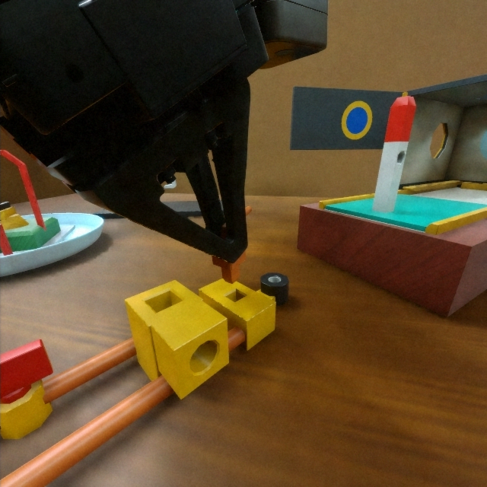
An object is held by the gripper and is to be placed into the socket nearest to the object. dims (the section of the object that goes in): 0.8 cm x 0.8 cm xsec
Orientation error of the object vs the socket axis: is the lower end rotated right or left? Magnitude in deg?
Right, 4°

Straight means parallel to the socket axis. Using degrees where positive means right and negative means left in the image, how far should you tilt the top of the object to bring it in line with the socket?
4°

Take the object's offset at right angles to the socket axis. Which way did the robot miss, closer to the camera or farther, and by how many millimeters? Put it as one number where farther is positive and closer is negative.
+6.9 mm

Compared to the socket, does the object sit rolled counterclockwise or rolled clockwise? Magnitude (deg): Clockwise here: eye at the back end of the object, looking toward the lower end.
Hard to tell from this view: probably between 18° clockwise and 14° counterclockwise. A closer look or another angle would help.

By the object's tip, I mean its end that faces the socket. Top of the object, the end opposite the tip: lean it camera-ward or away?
Away

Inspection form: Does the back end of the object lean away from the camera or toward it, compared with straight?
The back end leans 4° toward the camera.
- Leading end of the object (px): (231, 280)
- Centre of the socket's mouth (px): (235, 295)
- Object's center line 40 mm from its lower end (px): (224, 220)
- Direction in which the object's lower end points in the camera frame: [0.07, 0.91, 0.41]
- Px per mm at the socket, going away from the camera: 0.9
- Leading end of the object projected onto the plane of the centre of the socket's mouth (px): (231, 289)
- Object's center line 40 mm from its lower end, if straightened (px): (229, 218)
